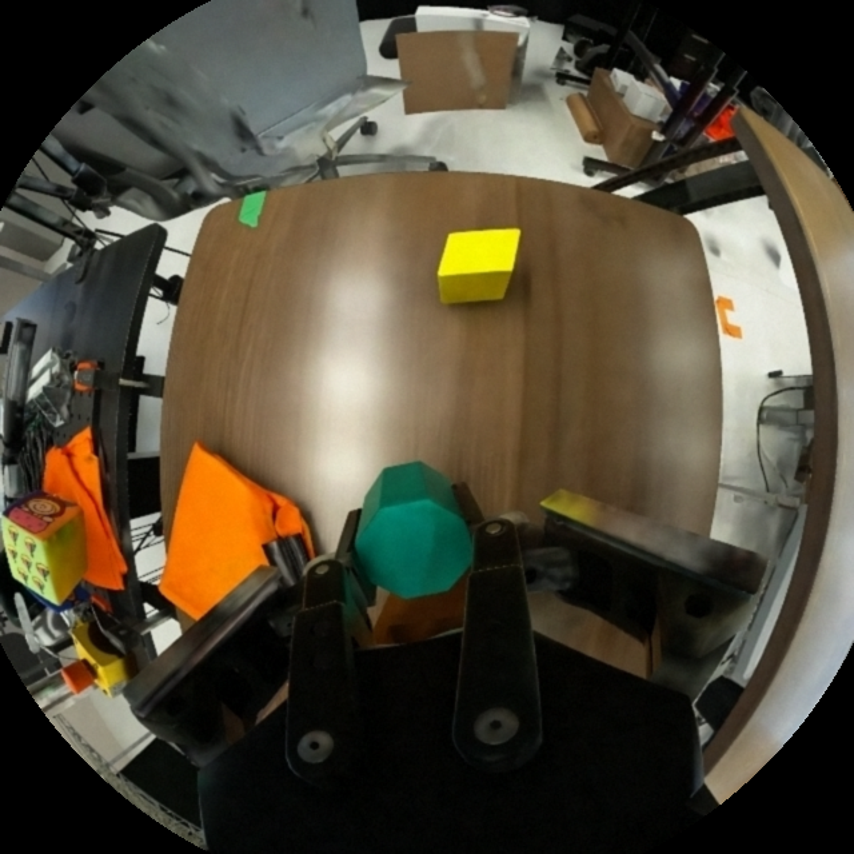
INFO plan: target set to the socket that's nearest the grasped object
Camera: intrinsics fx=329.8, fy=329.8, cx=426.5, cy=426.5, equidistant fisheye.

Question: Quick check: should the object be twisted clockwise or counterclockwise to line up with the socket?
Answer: clockwise
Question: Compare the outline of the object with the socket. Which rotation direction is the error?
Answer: Counterclockwise
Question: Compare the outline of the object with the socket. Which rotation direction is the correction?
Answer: Clockwise
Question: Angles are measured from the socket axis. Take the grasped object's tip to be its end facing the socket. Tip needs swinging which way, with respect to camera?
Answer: Toward the camera.
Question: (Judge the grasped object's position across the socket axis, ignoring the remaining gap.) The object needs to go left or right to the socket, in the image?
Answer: Left
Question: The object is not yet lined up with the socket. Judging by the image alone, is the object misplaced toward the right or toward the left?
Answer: Toward the right
